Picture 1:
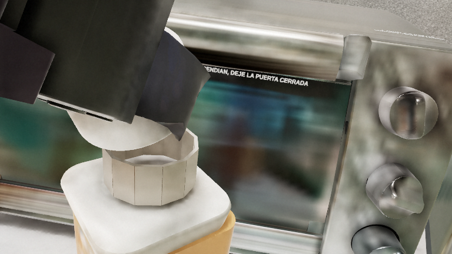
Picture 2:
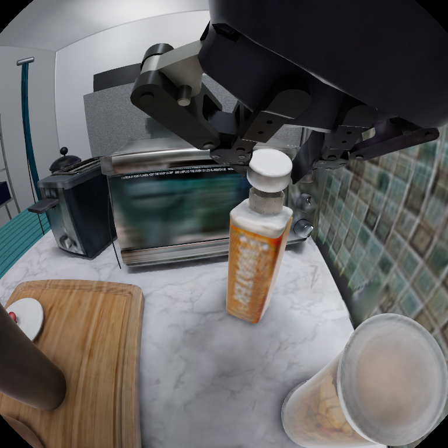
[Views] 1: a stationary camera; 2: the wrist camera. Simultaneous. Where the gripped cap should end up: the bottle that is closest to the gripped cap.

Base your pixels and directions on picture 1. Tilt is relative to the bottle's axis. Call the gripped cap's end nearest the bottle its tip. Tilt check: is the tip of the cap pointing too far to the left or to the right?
right

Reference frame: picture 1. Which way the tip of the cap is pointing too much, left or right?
It points too much to the right.

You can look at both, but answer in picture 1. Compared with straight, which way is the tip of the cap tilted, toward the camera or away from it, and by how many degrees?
Away from the camera, 20°

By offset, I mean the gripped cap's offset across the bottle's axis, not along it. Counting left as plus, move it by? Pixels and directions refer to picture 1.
-5.4 mm

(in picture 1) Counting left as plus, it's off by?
5.4 mm

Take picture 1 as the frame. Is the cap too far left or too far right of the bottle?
left

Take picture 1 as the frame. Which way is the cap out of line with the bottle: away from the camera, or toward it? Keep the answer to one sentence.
It is out of line toward the camera.

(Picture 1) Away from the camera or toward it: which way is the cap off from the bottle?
toward

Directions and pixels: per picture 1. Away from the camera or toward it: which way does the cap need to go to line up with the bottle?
away
